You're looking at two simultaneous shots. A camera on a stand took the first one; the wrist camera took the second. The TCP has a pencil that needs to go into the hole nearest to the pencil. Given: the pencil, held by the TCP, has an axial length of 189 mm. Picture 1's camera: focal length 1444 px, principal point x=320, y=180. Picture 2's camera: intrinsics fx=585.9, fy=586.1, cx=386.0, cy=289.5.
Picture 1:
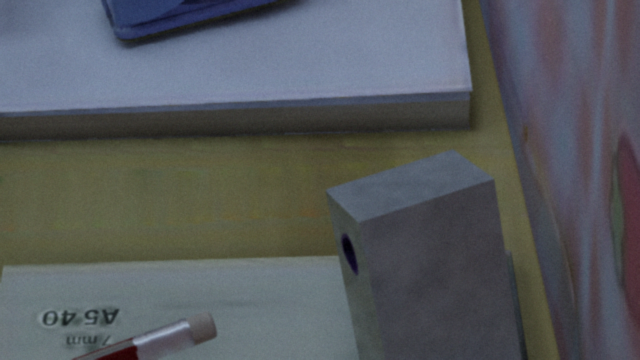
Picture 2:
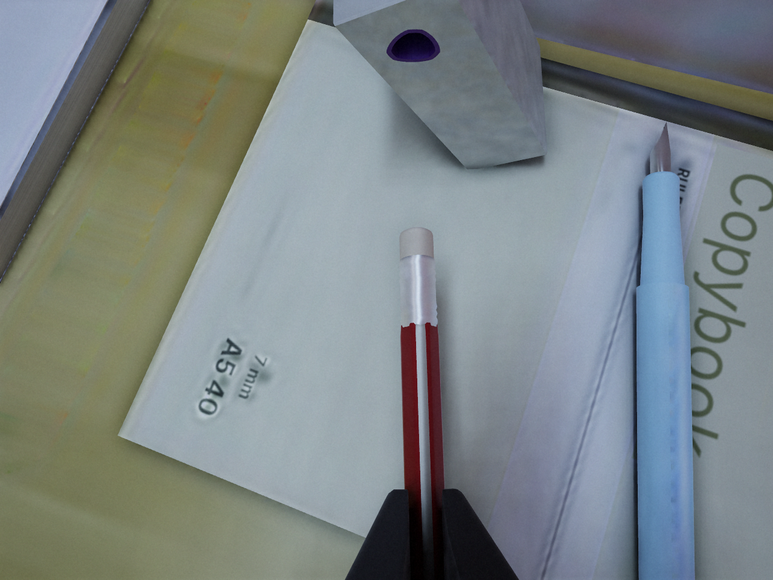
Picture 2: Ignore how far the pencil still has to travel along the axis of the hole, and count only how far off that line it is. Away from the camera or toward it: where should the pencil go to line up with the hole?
Toward it
